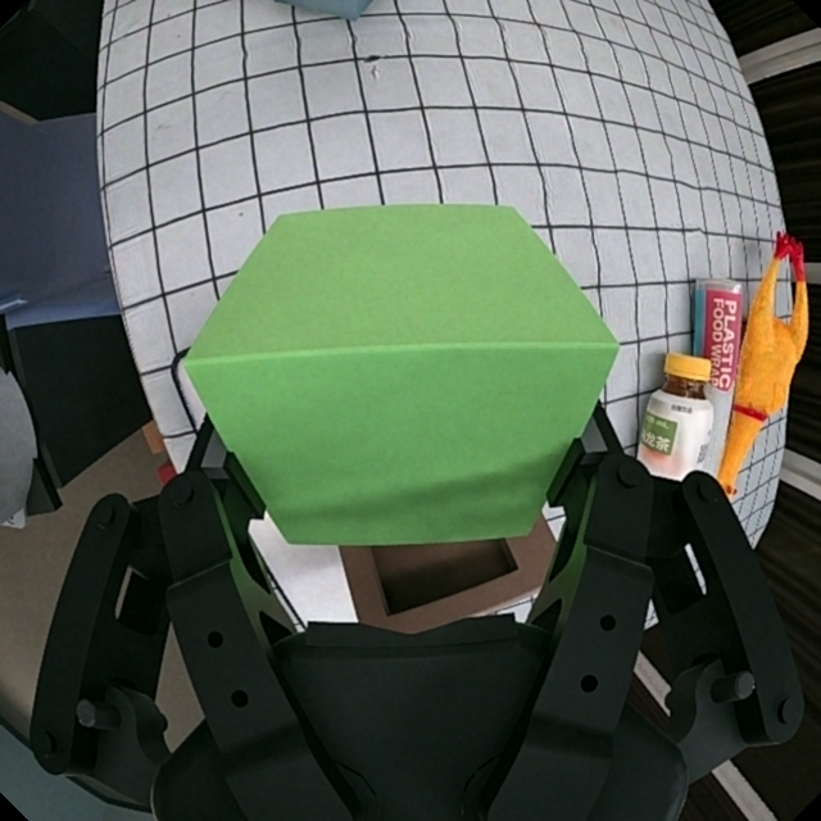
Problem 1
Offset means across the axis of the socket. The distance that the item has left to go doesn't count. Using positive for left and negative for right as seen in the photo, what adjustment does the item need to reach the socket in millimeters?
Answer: -2.6 mm

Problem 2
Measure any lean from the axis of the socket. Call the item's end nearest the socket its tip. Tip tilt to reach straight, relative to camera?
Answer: 4° away from the camera.

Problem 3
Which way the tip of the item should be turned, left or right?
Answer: It should be turned to the right.

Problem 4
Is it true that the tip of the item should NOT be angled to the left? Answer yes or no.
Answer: yes

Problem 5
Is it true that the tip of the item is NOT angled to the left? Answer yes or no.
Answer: no

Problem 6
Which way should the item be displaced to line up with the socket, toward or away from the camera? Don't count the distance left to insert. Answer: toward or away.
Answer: away

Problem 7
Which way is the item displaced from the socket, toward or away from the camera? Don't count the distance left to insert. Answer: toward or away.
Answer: toward

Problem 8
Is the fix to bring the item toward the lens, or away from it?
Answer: Away from the lens, 3.2 mm.

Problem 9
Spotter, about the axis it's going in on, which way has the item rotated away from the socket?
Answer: Clockwise
